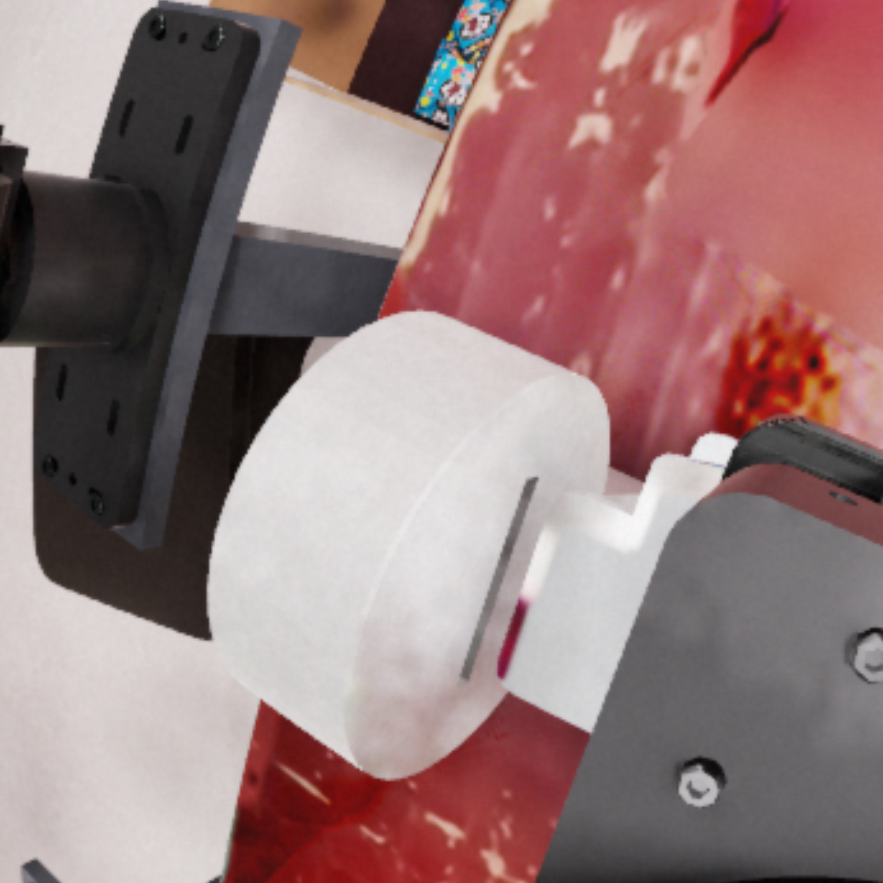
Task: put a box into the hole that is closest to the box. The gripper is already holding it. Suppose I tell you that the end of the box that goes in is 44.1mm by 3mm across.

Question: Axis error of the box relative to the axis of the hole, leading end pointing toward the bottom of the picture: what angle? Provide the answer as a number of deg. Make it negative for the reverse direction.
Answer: 3
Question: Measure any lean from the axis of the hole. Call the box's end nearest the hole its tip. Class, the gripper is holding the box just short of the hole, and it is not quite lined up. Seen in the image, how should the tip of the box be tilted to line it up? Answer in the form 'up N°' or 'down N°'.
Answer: up 3°
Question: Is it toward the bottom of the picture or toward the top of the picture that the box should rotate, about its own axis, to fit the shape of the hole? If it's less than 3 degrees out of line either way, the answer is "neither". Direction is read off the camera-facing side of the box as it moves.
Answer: neither
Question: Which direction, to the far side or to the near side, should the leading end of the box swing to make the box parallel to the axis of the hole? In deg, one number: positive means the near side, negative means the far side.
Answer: -5
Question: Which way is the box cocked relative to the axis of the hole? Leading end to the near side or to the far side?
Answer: Near side
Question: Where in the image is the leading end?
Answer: (524, 586)
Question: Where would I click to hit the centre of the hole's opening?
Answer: (495, 586)
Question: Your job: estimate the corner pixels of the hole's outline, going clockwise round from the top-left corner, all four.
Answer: (526, 478), (539, 476), (468, 681), (455, 688)
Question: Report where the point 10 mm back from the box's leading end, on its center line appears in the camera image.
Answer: (570, 608)
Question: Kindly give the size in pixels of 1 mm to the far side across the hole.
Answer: 1.9
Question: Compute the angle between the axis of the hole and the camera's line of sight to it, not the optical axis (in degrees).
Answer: 68 degrees
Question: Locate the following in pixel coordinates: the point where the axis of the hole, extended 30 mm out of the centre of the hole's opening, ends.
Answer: (628, 658)
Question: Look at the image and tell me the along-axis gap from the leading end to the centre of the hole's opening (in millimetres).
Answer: 5 mm
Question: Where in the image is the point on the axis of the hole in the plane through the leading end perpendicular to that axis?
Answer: (517, 598)
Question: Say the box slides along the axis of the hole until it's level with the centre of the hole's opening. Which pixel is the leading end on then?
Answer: (501, 573)
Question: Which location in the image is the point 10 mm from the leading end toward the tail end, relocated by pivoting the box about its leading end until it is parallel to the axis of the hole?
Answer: (568, 609)
